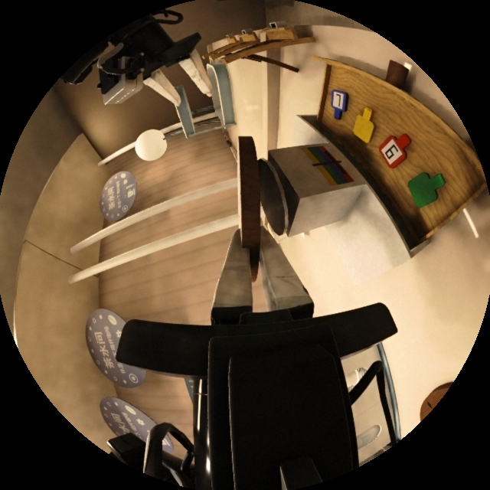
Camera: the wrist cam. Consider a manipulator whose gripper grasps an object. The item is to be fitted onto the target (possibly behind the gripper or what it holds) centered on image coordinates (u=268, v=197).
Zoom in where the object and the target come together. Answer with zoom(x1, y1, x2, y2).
zoom(120, 90, 370, 340)
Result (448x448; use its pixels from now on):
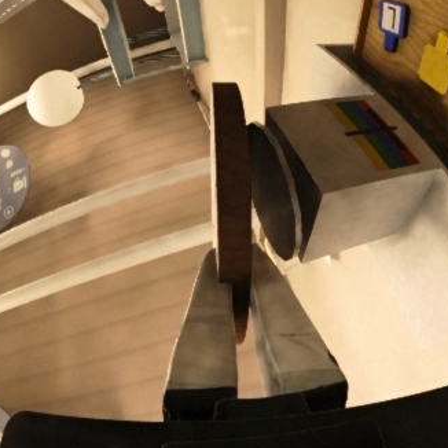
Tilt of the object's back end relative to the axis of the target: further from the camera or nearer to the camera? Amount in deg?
4 deg further
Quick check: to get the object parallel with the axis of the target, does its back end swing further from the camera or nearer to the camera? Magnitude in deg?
4 deg nearer
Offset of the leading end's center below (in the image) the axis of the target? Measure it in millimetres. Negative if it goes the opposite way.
6.3
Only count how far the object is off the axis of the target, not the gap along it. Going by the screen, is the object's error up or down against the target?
The error is down on the screen.
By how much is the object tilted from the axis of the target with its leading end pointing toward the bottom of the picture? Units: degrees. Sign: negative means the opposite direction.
15
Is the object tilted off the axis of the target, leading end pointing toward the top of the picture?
no
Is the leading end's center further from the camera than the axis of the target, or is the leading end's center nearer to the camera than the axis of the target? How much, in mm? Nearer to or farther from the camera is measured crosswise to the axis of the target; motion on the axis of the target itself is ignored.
Hard to tell from this view: somewhere between 7.0 mm nearer and 6.0 mm further. A closer look or another angle would help.
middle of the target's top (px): (265, 192)
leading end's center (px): (234, 213)
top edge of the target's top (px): (245, 125)
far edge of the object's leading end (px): (226, 215)
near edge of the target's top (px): (288, 185)
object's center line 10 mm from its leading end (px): (215, 213)
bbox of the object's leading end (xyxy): [226, 82, 252, 344]
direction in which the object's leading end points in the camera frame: [1.00, -0.03, 0.04]
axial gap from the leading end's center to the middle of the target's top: 19.2 mm
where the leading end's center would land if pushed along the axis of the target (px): (268, 204)
